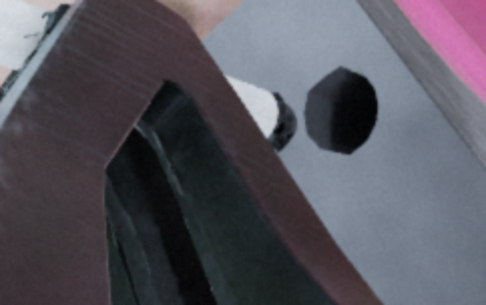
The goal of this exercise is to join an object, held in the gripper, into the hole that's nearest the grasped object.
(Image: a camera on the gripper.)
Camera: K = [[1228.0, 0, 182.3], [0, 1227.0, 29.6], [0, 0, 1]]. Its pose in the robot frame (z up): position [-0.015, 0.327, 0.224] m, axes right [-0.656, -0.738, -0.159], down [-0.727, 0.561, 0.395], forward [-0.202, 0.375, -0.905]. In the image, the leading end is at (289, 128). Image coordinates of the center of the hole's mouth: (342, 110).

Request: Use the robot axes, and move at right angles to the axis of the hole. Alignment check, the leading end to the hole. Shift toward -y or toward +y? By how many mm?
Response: -y, 1.2 mm
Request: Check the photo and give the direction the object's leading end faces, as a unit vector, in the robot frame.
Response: [-0.81, -0.16, -0.56]
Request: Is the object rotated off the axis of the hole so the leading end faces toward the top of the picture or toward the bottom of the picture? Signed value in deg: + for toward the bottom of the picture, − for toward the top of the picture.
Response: 0
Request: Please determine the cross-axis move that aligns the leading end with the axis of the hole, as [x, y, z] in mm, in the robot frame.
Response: [3.7, -1.2, -3.7]
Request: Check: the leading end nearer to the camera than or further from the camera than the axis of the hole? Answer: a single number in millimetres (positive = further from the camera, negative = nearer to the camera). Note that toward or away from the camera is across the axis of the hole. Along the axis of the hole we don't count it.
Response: -3.2
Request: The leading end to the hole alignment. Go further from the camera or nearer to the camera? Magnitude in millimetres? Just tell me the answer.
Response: Further, 3.2 mm
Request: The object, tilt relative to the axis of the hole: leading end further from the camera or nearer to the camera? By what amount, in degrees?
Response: Nearer, 14 degrees
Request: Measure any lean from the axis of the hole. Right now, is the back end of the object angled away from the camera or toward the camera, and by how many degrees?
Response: Away from the camera, 14 degrees
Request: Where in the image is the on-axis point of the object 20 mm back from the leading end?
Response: (162, 85)
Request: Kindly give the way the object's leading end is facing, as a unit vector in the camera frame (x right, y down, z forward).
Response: [0.74, 0.28, 0.61]
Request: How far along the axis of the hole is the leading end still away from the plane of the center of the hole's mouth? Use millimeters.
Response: 16.0 mm
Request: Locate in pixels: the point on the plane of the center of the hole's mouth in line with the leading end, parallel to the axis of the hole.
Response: (352, 149)
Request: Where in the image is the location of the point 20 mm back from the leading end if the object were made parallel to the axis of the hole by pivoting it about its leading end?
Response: (193, 97)
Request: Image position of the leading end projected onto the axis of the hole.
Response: (279, 87)
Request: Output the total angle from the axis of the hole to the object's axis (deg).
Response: 14 degrees
